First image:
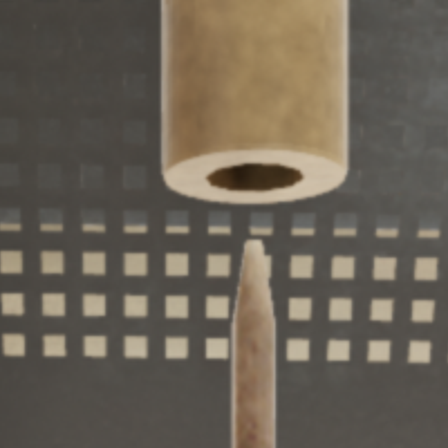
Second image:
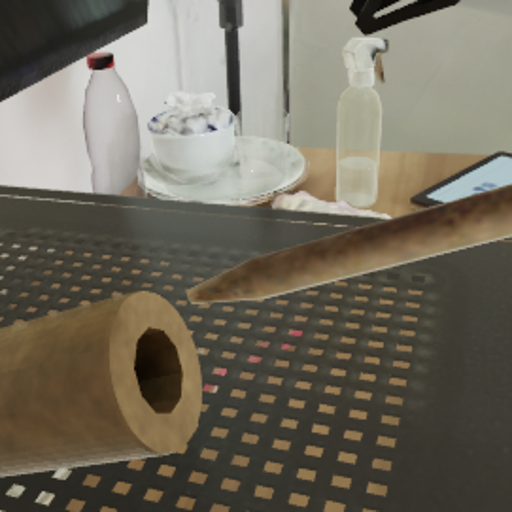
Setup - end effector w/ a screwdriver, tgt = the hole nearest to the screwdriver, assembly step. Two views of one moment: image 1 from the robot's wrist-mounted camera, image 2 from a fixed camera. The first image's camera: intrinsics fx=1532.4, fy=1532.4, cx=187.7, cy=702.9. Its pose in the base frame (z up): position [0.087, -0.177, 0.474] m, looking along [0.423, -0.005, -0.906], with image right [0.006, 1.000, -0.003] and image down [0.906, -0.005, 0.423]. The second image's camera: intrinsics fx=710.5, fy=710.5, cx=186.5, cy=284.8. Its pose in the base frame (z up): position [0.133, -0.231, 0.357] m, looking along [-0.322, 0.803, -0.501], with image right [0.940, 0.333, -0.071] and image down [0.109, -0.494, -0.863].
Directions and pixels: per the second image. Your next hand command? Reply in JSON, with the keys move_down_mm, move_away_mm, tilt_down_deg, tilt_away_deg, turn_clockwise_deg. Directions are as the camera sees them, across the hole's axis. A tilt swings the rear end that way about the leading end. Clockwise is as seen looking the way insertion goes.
{"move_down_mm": 7.1, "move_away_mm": 4.1, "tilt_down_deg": 0, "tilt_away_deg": 1, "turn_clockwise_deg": 0}

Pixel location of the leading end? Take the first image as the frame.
(254, 241)

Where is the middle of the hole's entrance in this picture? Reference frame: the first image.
(254, 178)

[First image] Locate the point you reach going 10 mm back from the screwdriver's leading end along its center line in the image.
(253, 344)

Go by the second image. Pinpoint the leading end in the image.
(191, 296)

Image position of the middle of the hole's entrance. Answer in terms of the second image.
(159, 370)

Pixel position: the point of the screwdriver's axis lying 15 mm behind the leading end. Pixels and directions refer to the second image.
(324, 261)

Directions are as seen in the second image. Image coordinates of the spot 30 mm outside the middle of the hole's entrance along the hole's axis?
(420, 316)

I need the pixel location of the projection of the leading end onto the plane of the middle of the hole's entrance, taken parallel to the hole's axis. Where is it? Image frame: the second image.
(126, 313)

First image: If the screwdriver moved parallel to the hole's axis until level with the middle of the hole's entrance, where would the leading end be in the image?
(253, 153)

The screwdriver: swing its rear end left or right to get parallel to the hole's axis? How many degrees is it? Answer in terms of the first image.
1 degree right
